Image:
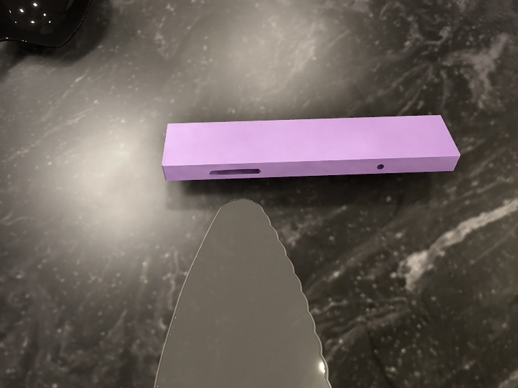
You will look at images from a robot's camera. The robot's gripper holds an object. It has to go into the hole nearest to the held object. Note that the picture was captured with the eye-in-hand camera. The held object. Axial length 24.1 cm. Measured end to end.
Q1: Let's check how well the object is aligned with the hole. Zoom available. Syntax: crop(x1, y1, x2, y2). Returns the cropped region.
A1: crop(110, 140, 310, 340)
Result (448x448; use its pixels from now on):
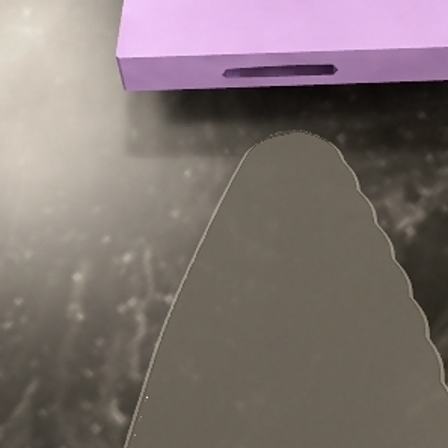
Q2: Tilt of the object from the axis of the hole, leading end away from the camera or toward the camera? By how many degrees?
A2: Toward, 0.5°
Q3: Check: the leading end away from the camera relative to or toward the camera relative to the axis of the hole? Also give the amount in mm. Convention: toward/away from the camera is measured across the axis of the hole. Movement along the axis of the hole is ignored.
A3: Away, 8.5 mm
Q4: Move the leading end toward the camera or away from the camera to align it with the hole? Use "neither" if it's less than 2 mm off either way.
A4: Toward
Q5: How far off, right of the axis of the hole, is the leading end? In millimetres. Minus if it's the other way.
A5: 2.3
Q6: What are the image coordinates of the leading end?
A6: x=292, y=129
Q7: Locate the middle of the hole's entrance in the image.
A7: x=279, y=71
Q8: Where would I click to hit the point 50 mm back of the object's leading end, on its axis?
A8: x=294, y=343
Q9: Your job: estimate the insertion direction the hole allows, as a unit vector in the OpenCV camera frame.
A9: [-0.04, -0.74, 0.67]
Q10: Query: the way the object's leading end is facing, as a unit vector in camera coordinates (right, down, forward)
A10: [-0.04, -0.75, 0.66]
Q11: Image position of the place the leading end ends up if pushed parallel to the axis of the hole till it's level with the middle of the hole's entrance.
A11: x=291, y=98
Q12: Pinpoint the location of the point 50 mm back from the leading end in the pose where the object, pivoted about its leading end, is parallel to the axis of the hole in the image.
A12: x=296, y=342
